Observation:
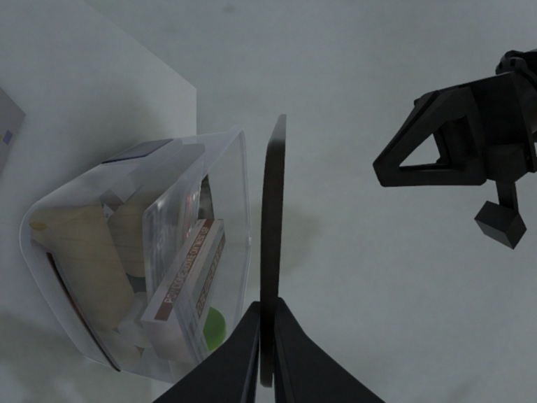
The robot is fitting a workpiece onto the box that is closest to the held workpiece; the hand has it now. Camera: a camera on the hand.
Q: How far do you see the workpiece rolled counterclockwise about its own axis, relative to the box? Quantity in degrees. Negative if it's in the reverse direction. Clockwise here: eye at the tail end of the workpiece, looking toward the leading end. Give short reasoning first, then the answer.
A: Across its leading end, its midline runs from [270, 294] to [275, 121]
Matched to the box, that would run from [270, 293] to [275, 122]
So it's rolled about 1° clockwise
Answer: -1
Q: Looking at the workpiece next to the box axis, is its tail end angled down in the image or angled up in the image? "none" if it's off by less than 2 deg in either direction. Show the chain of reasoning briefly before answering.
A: Leading end at [272, 221]
10 mm back along its center line: [287, 222]
If it were straight, that would be at [287, 221]
The difference has a component of 0.9 px down in the image
At about 1.5 px/mm, that's 0.9 / 1.5 = 0.6 mm
Its tail end leans asin(0.6 / 10) = 3° that way, so its leading end points up in the image
Answer: Down
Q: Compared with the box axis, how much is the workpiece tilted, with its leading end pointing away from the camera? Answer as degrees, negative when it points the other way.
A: 1
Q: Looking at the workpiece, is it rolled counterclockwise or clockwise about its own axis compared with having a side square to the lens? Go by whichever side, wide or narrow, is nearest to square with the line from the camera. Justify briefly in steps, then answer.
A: Across its leading end, its midline runs from [270, 294] to [275, 121]
Square to the camera, that would run from [267, 315] to [277, 127]
So it's rolled about 27° counterclockwise
Answer: Counterclockwise
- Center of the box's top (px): [236, 238]
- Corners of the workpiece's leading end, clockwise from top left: [279, 112], [275, 236], [259, 402], [260, 156]
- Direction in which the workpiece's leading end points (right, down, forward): [-1.00, -0.05, 0.05]
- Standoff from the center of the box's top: 23.7 mm
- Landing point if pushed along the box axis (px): [237, 221]
